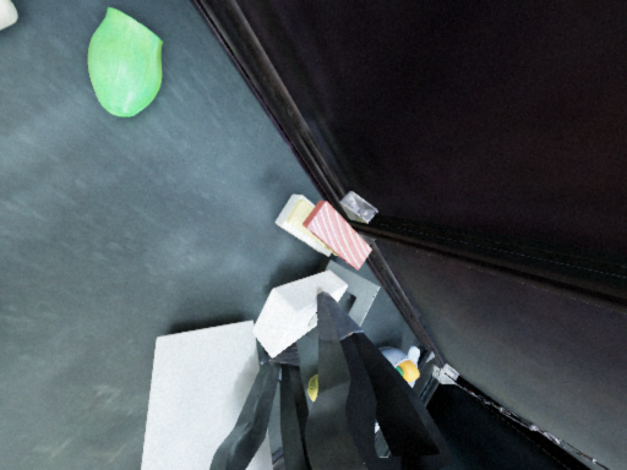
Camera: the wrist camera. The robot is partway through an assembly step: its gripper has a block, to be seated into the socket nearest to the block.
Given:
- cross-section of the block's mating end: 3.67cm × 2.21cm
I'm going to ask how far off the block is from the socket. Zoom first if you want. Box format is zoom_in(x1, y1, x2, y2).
zoom_in(240, 210, 380, 350)
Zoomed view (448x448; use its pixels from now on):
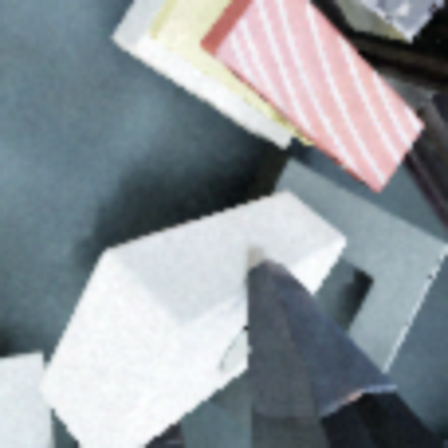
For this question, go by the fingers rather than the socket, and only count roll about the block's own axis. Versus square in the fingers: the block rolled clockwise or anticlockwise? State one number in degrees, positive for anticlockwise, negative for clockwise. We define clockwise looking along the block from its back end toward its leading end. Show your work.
Across its leading end, its midline runs from [257, 238] to [316, 291]
Square in the fingers, that would run from [264, 230] to [308, 299]
So it's rolled about 19° anticlockwise
Final answer: +19
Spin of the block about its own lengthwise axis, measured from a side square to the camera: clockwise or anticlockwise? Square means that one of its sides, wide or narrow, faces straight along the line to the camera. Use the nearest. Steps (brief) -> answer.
Across its leading end, its midline runs from [257, 238] to [316, 291]
Square to the camera, that would run from [267, 228] to [305, 301]
So it's rolled about 26° anticlockwise
Final answer: anticlockwise
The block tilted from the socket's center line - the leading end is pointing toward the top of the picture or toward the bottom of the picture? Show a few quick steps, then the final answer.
Leading end at [286, 264]
50 mm back along its center line: [173, 325]
If it were straight, that would be at [224, 268]
The difference has a component of 58.7 px toward the bottom of the picture
At about 5.08 px/mm, that's 58.7 / 5.08 = 11.6 mm
Its back end leans asin(11.6 / 50) = 13° that way, so its leading end points toward the top of the picture
Final answer: up
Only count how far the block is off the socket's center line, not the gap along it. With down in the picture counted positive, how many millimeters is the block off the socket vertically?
-14.3 mm
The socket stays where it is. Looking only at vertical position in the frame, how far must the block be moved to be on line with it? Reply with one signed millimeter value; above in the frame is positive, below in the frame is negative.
-14.3 mm
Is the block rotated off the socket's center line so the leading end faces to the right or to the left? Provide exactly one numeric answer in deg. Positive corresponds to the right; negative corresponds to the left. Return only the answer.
+15
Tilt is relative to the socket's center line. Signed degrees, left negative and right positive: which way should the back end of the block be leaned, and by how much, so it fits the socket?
+15°
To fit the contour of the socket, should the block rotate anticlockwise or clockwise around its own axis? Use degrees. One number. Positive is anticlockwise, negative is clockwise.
+8
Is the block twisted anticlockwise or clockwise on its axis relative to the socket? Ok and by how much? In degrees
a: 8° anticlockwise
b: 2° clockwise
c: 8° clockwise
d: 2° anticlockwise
c
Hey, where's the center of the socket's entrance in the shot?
[307, 315]
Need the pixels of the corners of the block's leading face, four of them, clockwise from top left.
[286, 187], [349, 238], [285, 340], [229, 286]
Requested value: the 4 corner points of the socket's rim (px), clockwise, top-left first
[303, 235], [375, 278], [311, 401], [242, 351]
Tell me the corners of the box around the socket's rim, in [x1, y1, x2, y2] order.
[242, 235, 375, 401]
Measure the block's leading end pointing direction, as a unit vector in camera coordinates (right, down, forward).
[0.54, -0.01, 0.84]
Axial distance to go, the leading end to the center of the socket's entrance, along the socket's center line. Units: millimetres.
Unclear from nearly end-on: about 4 to 24 mm. A side view would help.
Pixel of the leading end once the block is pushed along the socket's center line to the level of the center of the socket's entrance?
[294, 263]
